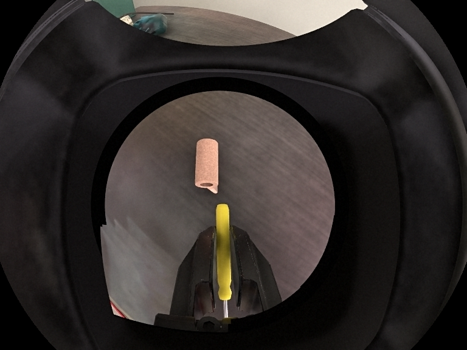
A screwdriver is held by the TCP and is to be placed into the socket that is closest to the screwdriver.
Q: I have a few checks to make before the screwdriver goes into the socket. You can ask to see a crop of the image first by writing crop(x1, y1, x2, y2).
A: crop(180, 160, 280, 260)
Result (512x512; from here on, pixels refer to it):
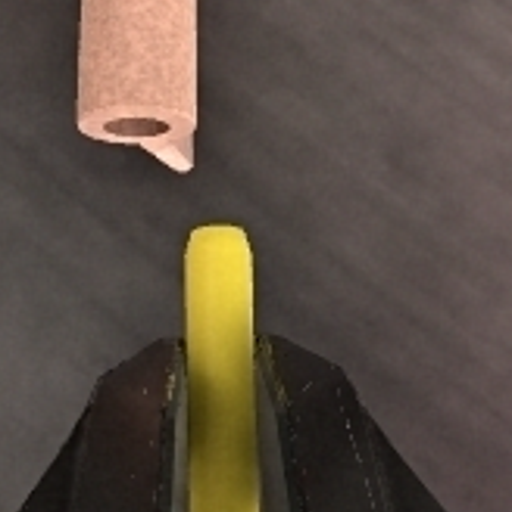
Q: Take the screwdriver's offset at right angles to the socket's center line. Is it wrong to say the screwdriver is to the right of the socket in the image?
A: No
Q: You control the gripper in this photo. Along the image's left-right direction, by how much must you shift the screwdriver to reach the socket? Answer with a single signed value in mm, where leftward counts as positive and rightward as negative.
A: +10.7 mm
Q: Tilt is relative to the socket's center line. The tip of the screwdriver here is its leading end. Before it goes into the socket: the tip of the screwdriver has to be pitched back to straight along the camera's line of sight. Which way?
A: Toward the lens
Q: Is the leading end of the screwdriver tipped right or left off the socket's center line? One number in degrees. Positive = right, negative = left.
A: 1
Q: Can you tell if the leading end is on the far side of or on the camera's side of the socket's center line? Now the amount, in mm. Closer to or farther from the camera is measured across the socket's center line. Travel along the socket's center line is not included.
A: camera's side, 4.1 mm
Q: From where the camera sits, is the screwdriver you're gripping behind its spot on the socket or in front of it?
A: In front
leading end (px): x=218, y=232
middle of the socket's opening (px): x=136, y=127
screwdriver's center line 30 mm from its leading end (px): x=223, y=463
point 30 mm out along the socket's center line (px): x=137, y=345
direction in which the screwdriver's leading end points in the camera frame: [-0.03, -0.91, 0.41]
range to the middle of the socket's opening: 12.2 cm
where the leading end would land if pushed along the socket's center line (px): x=215, y=118
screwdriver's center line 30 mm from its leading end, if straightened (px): x=225, y=462
